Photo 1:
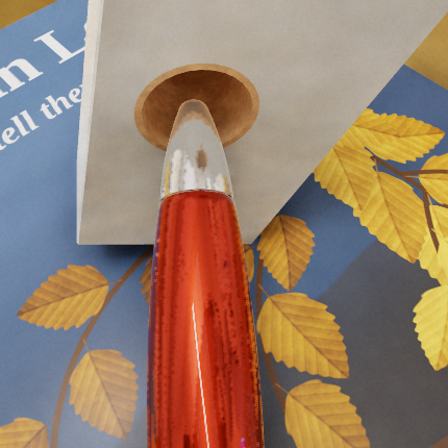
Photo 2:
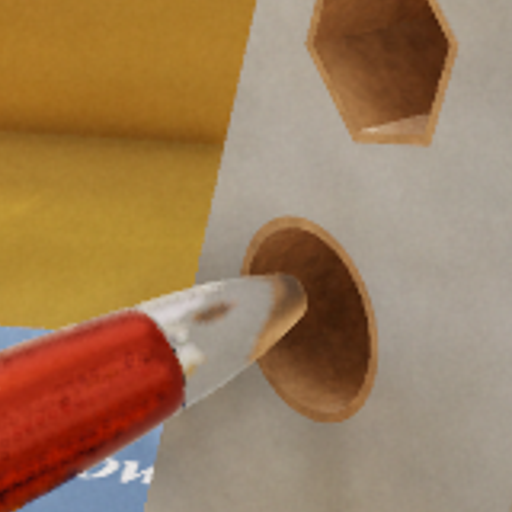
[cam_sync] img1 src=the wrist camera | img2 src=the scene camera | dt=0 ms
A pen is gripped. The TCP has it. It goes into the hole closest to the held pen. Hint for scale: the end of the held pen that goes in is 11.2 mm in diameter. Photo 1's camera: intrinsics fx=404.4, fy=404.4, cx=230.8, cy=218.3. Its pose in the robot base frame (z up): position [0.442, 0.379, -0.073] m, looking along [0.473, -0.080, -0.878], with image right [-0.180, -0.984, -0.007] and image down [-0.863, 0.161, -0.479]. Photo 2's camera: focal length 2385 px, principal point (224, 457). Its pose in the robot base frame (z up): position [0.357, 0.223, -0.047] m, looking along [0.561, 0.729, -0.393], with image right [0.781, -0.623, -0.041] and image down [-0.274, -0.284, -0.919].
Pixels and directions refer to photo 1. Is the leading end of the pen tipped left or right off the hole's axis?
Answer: right
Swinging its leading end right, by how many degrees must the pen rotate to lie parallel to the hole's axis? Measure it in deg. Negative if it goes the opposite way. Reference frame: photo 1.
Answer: -7
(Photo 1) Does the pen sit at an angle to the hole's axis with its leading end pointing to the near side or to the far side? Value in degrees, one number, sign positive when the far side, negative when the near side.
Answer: -11
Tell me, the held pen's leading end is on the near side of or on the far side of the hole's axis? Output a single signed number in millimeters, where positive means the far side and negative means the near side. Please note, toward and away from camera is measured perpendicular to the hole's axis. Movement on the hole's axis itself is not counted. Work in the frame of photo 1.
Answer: -2.7
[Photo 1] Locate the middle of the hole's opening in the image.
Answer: (198, 115)
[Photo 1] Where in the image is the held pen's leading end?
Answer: (193, 105)
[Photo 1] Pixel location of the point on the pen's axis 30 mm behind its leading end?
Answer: (201, 317)
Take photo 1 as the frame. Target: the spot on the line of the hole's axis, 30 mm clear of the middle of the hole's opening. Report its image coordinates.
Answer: (234, 305)
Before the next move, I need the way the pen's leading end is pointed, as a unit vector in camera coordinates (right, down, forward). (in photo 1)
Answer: [-0.06, -0.95, 0.30]
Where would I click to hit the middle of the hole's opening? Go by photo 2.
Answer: (307, 320)
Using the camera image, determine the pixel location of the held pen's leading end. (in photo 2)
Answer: (296, 292)
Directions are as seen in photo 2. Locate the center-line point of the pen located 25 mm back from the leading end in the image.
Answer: (56, 406)
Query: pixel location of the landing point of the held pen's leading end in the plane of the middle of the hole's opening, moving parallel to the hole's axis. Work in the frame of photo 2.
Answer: (301, 290)
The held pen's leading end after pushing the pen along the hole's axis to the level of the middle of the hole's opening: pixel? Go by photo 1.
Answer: (192, 102)
